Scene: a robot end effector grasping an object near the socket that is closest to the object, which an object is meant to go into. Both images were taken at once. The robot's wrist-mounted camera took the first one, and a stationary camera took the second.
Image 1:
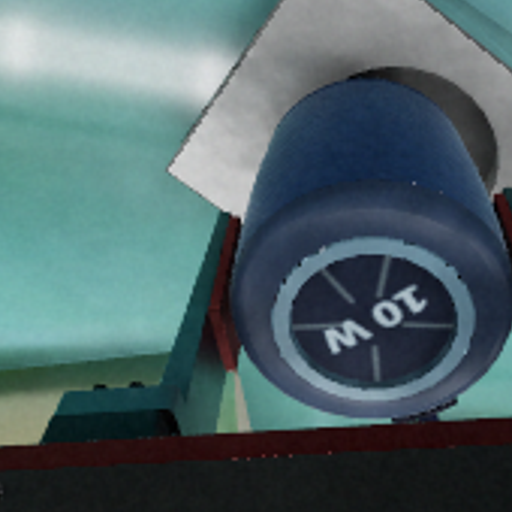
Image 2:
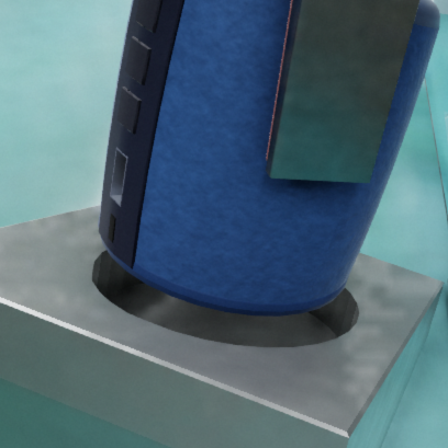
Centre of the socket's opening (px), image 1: (395, 164)
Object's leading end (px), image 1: (364, 172)
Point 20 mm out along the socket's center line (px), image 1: (391, 189)
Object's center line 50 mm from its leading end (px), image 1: (368, 242)
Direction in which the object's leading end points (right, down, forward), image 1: [0.04, -0.44, 0.90]
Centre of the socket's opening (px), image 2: (233, 283)
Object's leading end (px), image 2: (229, 248)
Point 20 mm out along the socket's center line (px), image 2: (247, 220)
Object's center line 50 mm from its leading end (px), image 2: (271, 93)
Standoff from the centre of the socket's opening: 6.8 mm
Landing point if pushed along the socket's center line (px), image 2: (225, 268)
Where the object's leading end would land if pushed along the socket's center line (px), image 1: (366, 164)
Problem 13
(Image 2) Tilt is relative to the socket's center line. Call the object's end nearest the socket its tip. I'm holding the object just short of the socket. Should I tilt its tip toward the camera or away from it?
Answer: Toward the camera.
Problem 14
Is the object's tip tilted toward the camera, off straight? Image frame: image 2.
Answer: No.
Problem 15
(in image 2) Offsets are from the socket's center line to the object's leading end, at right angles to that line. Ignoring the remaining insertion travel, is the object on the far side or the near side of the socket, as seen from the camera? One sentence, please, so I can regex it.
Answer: It is on the far side.
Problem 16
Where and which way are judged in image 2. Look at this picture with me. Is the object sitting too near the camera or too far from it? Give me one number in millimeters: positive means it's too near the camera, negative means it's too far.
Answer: -10.8 mm
